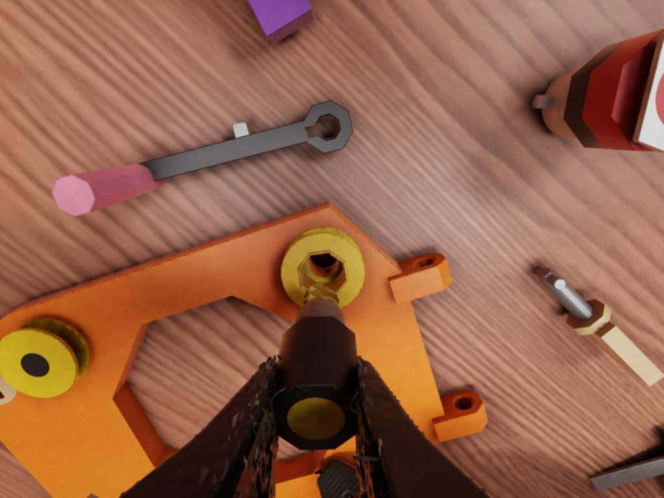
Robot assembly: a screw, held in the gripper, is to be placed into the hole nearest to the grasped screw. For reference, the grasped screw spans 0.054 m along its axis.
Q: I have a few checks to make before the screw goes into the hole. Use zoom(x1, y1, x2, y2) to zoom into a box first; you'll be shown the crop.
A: zoom(220, 200, 410, 390)
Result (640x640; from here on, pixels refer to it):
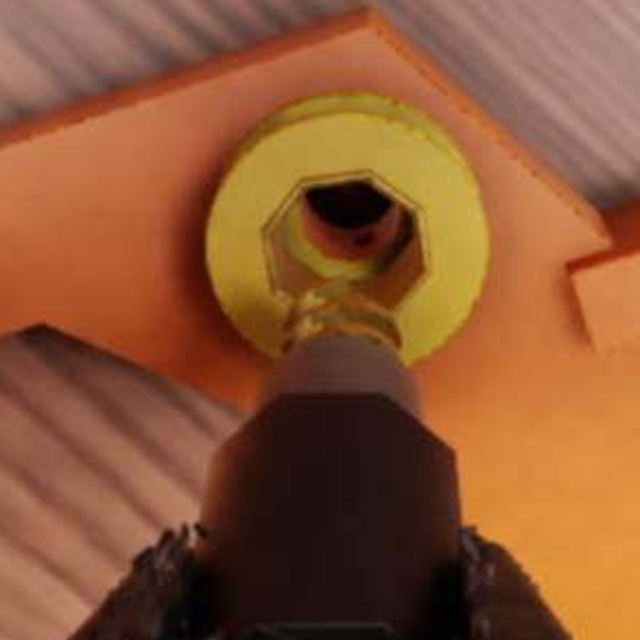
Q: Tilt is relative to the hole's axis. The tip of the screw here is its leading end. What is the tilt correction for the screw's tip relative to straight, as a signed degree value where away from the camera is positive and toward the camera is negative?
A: +7°
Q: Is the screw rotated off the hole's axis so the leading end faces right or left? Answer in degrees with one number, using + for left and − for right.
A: 0
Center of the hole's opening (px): (347, 252)
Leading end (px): (342, 321)
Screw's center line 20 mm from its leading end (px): (337, 436)
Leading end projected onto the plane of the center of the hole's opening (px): (344, 254)
